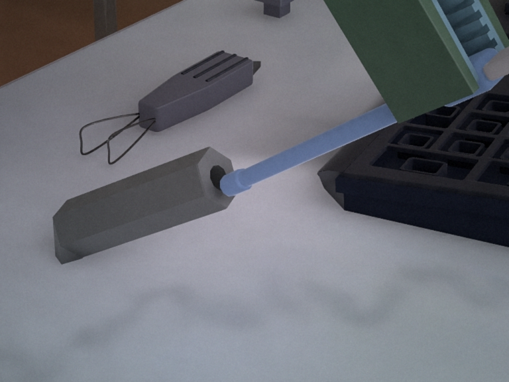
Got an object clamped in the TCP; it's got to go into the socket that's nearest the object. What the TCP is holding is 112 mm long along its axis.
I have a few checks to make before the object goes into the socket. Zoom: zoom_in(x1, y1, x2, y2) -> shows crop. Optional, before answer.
zoom_in(160, 140, 310, 290)
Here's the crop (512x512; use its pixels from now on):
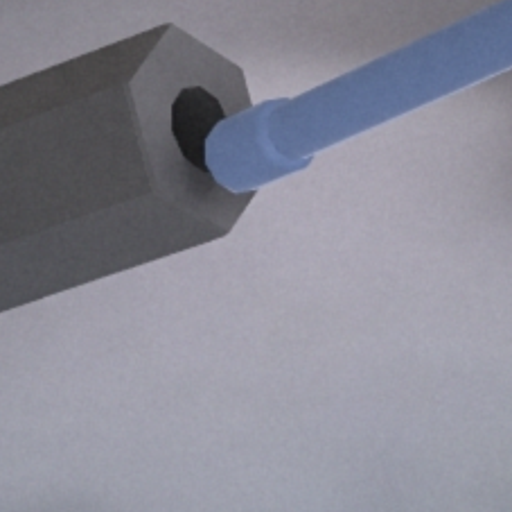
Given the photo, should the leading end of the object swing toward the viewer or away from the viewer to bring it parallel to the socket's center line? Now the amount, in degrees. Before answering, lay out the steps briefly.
If it were straight, the object would be seen about 53° from end-on
It's seen about 46° from end-on
Its rear end leans 53 - 46 = 7° toward the viewer, so its leading end points away from the viewer
Answer: Toward, 7°
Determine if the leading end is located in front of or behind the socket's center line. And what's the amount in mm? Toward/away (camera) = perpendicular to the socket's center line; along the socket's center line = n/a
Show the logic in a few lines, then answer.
Leading end at [231, 159], socket at [200, 127]
Gap along the axis ≈ 3.9 mm
Pushed straight in, it lands at [197, 171]
Its miss has a component of 17.7 px toward the viewer
Scale that way ≈ 6.9 px/mm
Offset = 17.7 / 6.9 = 2.6 mm
Answer: In front, 2.6 mm
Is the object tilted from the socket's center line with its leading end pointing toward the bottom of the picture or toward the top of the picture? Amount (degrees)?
Down, 5°
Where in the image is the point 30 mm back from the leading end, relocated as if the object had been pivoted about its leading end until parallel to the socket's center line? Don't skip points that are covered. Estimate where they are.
[507, 62]
